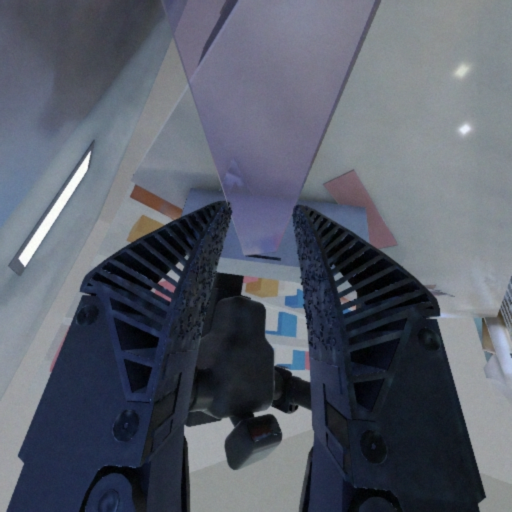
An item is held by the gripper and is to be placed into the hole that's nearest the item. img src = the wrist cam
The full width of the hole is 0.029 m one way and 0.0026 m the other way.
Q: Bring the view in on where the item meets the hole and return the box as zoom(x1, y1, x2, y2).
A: zoom(190, 140, 340, 290)
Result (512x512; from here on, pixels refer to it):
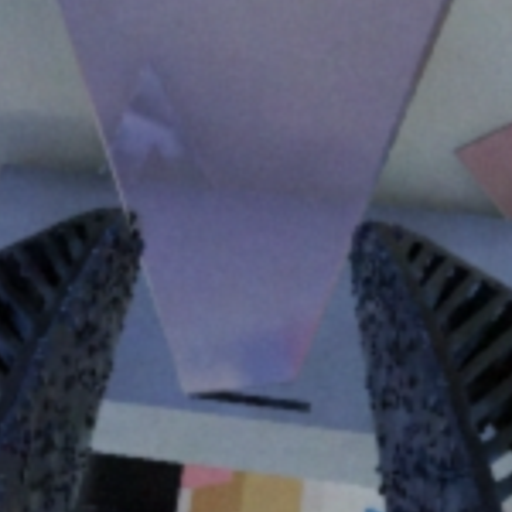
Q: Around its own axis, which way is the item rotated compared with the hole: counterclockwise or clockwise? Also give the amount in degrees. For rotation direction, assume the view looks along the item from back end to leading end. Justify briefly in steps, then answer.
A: Across its leading end, its midline runs from [185, 394] to [292, 381]
Matched to the hole, that would run from [185, 380] to [293, 394]
So it's rolled about 15° counterclockwise
Final answer: 15° counterclockwise
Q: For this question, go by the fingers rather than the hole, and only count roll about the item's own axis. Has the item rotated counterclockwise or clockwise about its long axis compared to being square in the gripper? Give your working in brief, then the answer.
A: Across its leading end, its midline runs from [185, 394] to [292, 381]
Square in the fingers, that would run from [185, 384] to [293, 390]
So it's rolled about 11° counterclockwise
Final answer: counterclockwise
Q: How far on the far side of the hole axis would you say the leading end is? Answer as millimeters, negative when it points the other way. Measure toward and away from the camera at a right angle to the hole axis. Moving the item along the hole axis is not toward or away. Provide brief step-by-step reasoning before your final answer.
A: Leading end at [239, 387], hole at [248, 399]
Gap along the axis ≈ 11.4 mm
Pushed straight in, it lands at [238, 404]
Its miss has a component of 5.5 px toward the camera
Scale that way ≈ 3.35 px/mm
Offset = 5.5 / 3.35 = 1.6 mm
Final answer: -1.6
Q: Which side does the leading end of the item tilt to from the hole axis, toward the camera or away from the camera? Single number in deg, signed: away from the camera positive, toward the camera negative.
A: +11
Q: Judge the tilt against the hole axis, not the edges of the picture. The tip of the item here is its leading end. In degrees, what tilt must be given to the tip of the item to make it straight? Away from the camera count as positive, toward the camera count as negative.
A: -11°
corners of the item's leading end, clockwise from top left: [184, 391], [292, 378], [293, 384], [185, 397]
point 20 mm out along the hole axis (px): [251, 368]
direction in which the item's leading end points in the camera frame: [0.01, 0.21, 0.98]
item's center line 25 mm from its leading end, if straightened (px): [241, 341]
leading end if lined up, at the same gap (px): [250, 382]
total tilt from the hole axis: 11°
